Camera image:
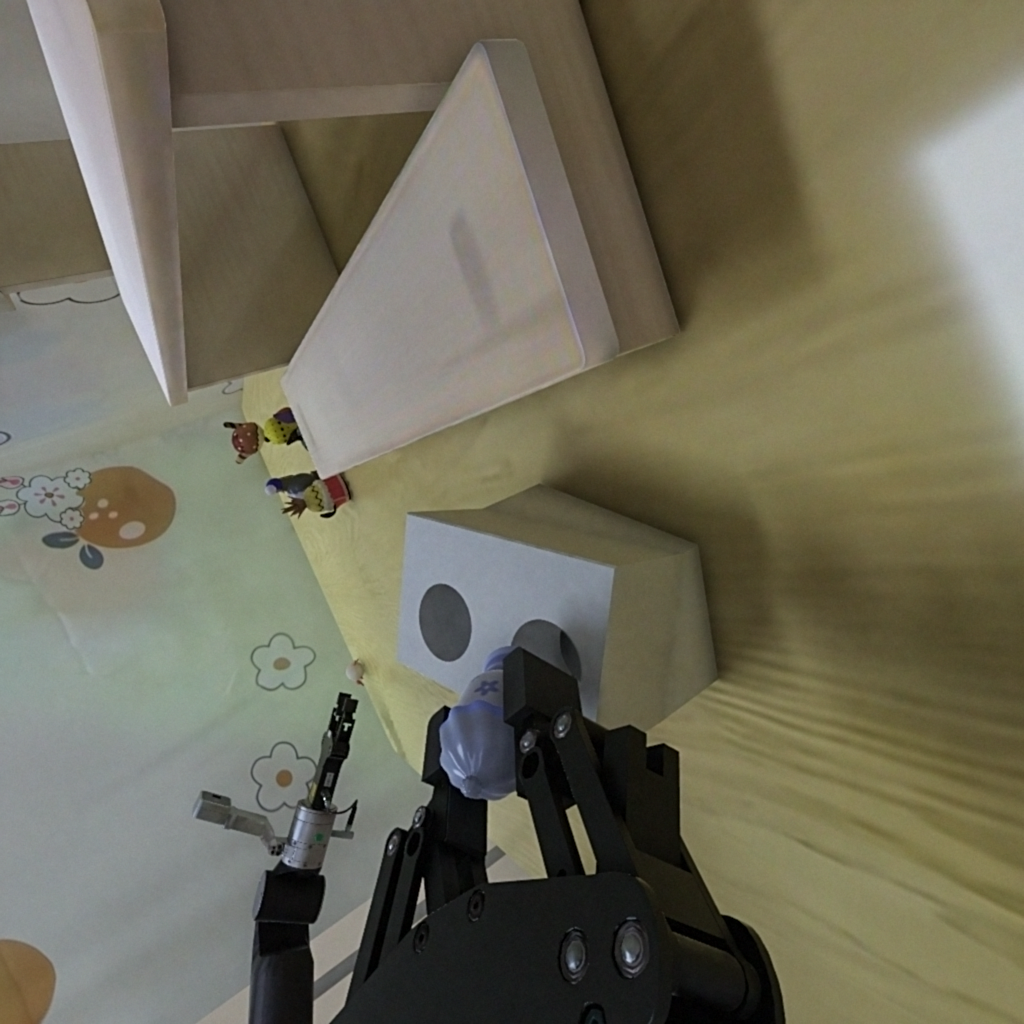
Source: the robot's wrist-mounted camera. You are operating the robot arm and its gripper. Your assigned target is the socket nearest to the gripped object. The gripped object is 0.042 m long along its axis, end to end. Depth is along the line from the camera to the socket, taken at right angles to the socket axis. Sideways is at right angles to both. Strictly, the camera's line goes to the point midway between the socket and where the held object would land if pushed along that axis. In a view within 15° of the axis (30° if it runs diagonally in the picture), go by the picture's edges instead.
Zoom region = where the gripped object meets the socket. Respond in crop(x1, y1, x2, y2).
crop(340, 590, 650, 900)
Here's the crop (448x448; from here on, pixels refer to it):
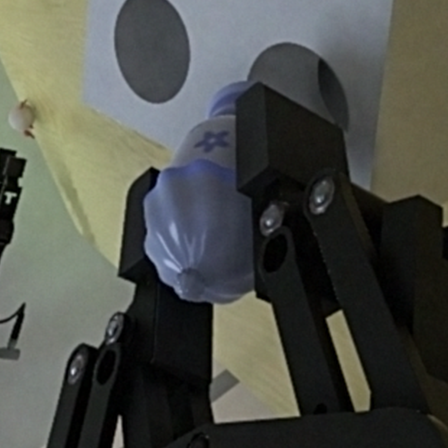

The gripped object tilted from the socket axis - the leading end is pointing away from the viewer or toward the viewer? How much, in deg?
15° away

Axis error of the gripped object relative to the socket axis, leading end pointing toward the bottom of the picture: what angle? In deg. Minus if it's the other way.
-27

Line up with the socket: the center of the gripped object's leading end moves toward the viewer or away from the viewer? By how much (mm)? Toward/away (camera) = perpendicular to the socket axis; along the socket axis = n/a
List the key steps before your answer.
Leading end at [257, 124], socket at [294, 108]
Gap along the axis ≈ 11.7 mm
Pushed straight in, it lands at [295, 110]
Its miss has a component of 0.6 px toward the viewer
Scale that way ≈ 3.72 px/mm
Offset = 0.6 / 3.72 = 0.2 mm
Answer: 0.2 mm away
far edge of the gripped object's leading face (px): [218, 144]
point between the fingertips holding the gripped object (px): [229, 167]
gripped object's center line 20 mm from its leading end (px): [227, 194]
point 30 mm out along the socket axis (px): [186, 147]
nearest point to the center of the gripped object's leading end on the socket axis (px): [256, 122]
